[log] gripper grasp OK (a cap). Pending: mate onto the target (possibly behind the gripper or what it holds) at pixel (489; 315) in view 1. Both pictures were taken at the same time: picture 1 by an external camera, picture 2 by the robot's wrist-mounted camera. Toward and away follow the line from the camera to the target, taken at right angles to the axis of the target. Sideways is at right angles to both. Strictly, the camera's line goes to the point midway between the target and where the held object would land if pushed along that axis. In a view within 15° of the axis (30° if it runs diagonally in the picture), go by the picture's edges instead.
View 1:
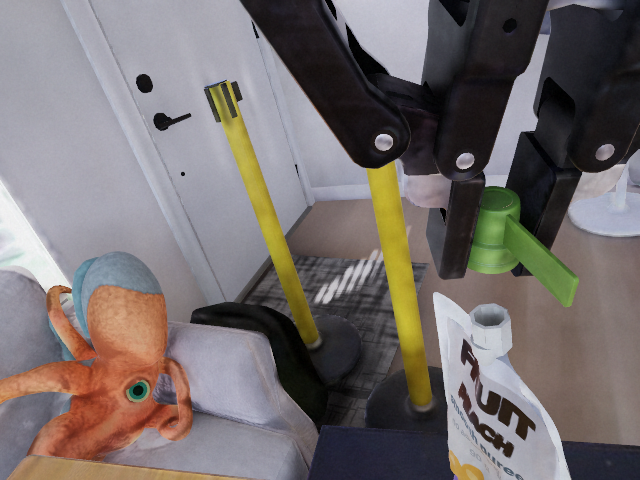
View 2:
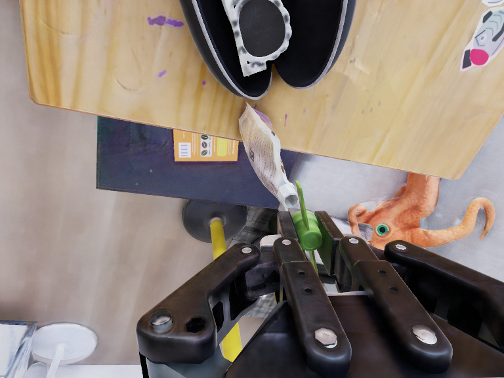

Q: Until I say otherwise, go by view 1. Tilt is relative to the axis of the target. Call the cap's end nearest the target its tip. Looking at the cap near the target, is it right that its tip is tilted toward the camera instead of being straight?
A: No
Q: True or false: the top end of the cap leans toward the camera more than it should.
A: True
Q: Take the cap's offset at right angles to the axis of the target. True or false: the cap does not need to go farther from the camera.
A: True
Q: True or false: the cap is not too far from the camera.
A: False
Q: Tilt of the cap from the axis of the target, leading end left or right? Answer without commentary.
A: Left
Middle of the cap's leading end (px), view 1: (487, 254)
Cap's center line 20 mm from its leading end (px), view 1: (494, 197)
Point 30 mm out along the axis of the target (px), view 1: (482, 237)
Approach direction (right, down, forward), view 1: [0.25, 0.83, 0.49]
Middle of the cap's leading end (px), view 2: (301, 223)
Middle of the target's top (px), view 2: (291, 200)
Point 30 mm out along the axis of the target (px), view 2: (308, 228)
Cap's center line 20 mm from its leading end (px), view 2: (311, 241)
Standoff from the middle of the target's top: 2.32 cm
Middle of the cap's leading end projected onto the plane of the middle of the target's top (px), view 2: (289, 202)
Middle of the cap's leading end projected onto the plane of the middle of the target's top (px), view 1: (492, 313)
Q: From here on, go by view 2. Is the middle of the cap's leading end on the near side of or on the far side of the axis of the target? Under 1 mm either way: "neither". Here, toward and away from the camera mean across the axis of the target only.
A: neither
